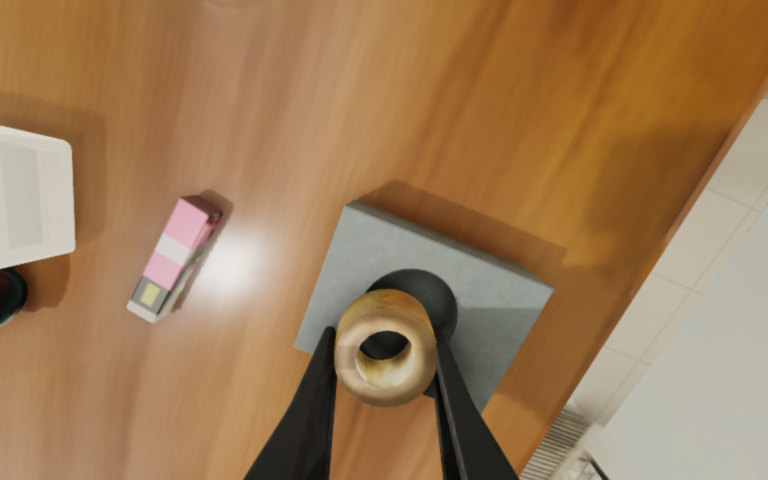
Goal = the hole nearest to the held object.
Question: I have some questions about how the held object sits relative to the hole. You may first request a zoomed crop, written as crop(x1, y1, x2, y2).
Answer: crop(260, 230, 500, 470)
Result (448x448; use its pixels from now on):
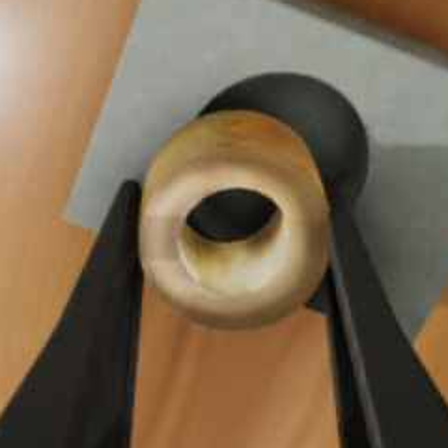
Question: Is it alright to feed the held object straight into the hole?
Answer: No. Shift the held object 10.7 mm right and 7.6 mm towards the camera. Then guide it straight in.
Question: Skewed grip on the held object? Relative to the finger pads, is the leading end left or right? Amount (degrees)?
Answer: 0°
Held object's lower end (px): (229, 196)
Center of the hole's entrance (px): (272, 166)
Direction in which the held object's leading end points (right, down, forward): [0.02, -0.23, 0.97]
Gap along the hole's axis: 0.9 mm
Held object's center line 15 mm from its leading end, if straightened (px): (226, 235)
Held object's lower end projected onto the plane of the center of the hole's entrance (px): (229, 194)
